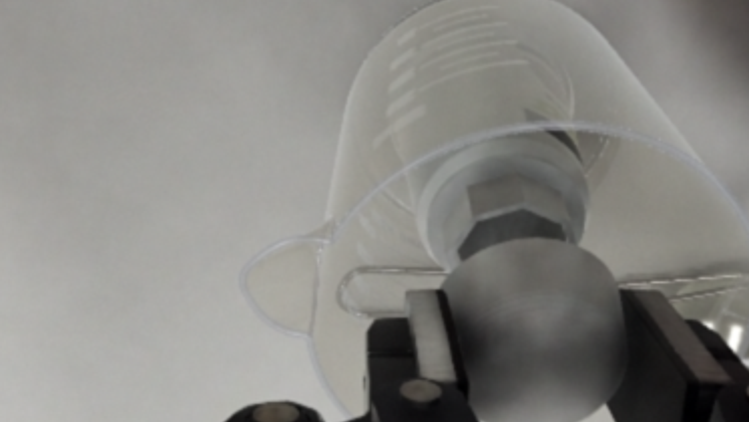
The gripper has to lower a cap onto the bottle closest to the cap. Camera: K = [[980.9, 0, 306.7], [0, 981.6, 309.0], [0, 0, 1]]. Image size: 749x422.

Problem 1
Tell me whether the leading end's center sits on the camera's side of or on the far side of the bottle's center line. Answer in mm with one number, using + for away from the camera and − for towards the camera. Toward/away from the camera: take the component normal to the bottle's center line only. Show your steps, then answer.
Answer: Leading end at (524, 316), bottle at (513, 259)
Gap along the axis ≈ 26.3 mm
Pushed straight on, it lands at (505, 231)
Its miss has a component of 28.8 px towards the camera
Scale that way ≈ 4.21 px/mm
Offset = 28.8 / 4.21 = 6.8 mm
Answer: -6.8
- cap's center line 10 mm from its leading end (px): (533, 354)
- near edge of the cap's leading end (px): (507, 241)
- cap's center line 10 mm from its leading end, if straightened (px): (533, 354)
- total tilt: 1 degree
